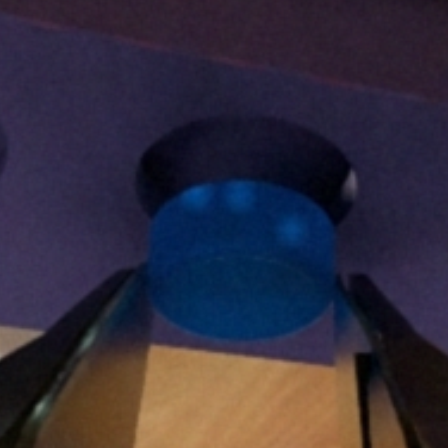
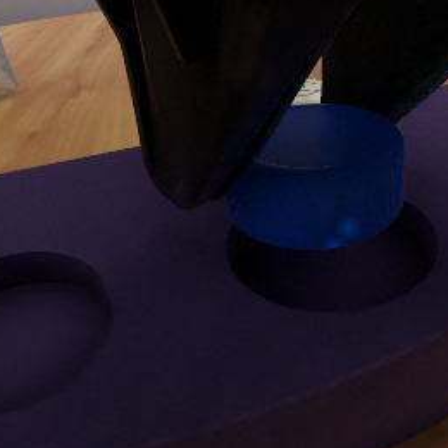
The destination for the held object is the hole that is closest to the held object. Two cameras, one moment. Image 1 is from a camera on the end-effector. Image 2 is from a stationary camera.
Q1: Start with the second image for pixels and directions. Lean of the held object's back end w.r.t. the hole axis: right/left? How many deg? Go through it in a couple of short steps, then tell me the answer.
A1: Leading end at [314, 196]
10 mm back along its center line: [312, 143]
If it were straight, that would be at [312, 143]
The difference has a component of 0.6 px left
At about 6.15 px/mm, that's 0.6 / 6.15 = 0.1 mm
Its back end leans asin(0.1 / 10) = 1° that way, so its leading end points right
=> Left, 1 degree
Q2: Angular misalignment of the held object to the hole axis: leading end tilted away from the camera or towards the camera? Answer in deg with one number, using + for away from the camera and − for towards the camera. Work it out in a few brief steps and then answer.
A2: If it were straight, the held object would be seen about 59° from end-on
It's seen about 59° from end-on
Its back end leans 59 - 59 = 0°
=> 0
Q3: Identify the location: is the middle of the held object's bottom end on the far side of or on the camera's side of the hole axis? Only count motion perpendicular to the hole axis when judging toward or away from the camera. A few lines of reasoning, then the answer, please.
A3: The second image: leading end at [314, 196], hole at [331, 237]
The first image: leading end at [242, 238], hole at [245, 191]
Let g be the gap along the axis, d the offset away from the second image's camera, and s the offset to the right in the second image
s ≈ -2.8 mm
In the second image it looks 7.1 mm out along the axis: 0.81 g + 0.59 d + 0.01 s = 7.1
In the first image it looks -0.3 mm across the axis (right is positive): -0.61 d - 0.79 s = -0.3
Solving: g = 5.8 mm, d = 4.1 mm
=> Far side
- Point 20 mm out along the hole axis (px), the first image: [242, 294]
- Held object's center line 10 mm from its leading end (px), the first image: [241, 289]
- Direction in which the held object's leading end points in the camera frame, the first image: [-0.02, -0.83, 0.56]
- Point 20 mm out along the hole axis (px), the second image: [330, 130]
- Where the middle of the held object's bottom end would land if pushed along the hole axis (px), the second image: [315, 224]
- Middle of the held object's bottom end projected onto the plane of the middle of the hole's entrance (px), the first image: [243, 210]
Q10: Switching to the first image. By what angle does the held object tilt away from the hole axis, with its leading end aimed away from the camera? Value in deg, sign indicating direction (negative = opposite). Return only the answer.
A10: 0
